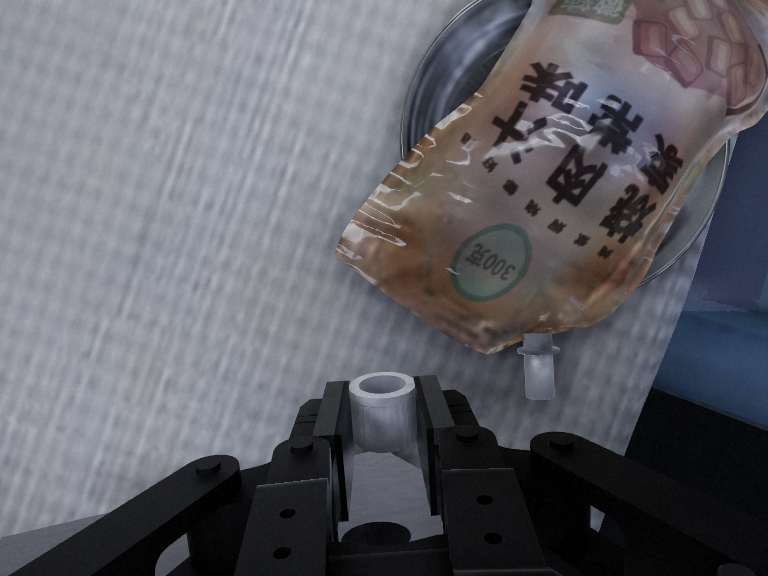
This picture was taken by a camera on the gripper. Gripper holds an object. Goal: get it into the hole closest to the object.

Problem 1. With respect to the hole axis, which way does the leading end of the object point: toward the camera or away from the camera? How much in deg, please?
Away, 11.6°

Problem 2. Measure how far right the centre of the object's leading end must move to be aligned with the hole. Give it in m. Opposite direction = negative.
-0.0048

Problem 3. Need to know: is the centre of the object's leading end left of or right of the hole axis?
Right

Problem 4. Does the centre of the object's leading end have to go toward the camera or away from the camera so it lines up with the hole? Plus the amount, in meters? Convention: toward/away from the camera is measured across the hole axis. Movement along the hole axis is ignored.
Toward, 0.0033 m

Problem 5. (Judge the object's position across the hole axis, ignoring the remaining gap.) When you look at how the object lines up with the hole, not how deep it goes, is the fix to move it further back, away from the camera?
No

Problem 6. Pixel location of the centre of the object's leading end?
[385, 437]

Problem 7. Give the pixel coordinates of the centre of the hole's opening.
[376, 537]

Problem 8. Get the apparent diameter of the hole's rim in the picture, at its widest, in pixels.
70 px

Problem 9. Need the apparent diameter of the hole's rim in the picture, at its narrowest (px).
34 px

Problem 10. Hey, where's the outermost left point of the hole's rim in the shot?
[341, 540]

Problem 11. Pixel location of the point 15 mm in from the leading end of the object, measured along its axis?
[382, 389]

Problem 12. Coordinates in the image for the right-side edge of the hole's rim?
[411, 534]

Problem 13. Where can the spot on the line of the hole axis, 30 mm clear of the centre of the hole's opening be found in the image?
[368, 432]

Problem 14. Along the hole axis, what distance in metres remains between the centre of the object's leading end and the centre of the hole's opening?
0.0272 m

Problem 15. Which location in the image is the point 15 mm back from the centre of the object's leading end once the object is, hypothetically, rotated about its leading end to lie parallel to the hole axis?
[381, 386]

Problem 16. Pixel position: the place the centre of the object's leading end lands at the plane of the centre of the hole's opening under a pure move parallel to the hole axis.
[392, 530]
